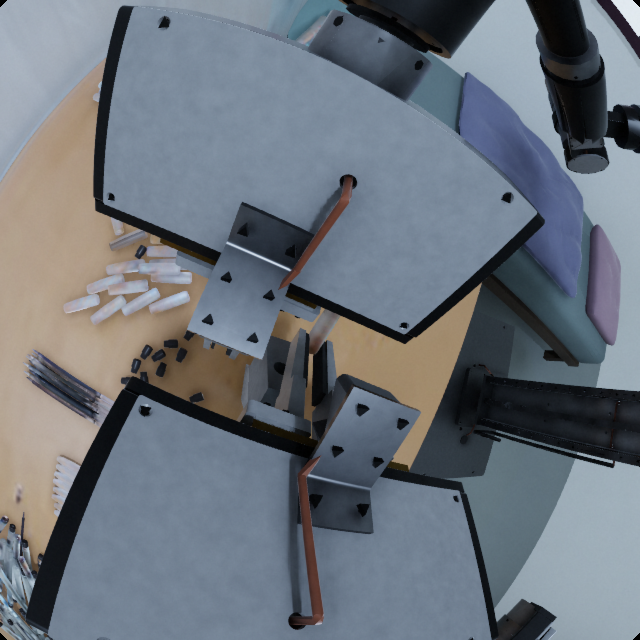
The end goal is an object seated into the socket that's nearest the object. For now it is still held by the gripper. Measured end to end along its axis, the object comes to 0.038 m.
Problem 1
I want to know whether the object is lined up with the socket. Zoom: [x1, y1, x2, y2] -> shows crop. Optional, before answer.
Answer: [260, 290, 370, 400]
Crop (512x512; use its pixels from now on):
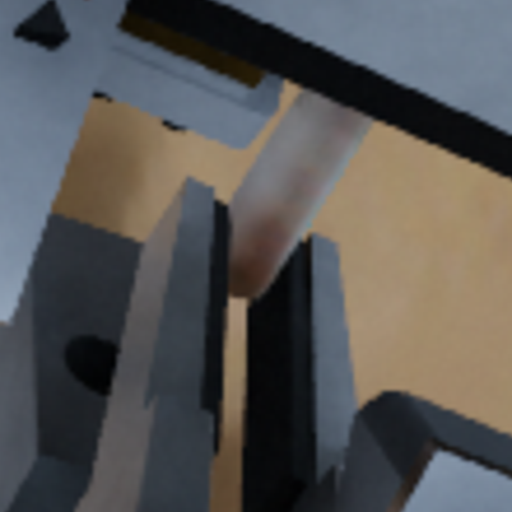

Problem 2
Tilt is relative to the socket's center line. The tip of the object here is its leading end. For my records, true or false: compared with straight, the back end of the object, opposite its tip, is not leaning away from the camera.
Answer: False

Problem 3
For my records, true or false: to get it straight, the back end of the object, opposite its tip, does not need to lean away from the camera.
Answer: True

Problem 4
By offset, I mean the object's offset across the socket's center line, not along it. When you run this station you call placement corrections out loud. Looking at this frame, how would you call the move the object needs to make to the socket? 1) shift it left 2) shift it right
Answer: 1

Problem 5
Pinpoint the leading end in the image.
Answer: (226, 281)

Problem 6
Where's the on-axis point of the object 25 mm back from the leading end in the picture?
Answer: (322, 129)

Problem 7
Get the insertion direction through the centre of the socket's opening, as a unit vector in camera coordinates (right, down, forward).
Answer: [-0.47, 0.78, 0.41]

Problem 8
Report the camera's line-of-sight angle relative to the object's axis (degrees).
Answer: 67°

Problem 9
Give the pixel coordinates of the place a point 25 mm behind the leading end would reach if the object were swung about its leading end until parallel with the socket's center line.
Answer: (316, 134)

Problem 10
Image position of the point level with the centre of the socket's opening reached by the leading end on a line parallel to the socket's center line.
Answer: (155, 397)
